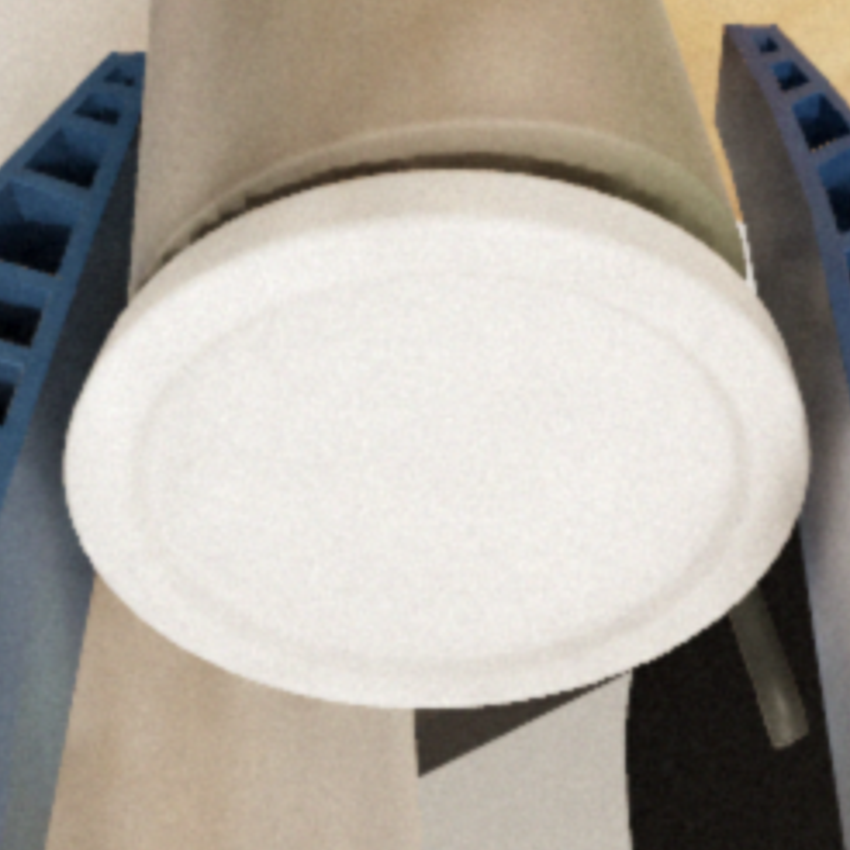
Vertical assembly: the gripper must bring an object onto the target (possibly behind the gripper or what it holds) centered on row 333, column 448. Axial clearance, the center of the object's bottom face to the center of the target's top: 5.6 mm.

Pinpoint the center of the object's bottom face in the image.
x=445, y=433

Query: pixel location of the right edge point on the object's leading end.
x=795, y=410

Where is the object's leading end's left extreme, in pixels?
x=94, y=457

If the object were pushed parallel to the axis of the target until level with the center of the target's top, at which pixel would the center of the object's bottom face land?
x=435, y=353

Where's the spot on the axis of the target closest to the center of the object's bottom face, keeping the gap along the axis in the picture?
x=459, y=413

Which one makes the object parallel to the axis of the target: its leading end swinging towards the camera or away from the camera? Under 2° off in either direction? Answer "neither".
towards

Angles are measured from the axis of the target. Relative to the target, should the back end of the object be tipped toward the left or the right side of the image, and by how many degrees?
Toward the right side, 6 degrees

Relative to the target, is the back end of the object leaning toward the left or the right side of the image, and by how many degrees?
Toward the left side, 6 degrees

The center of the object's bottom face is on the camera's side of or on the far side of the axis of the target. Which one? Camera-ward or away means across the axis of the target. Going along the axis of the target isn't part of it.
far side
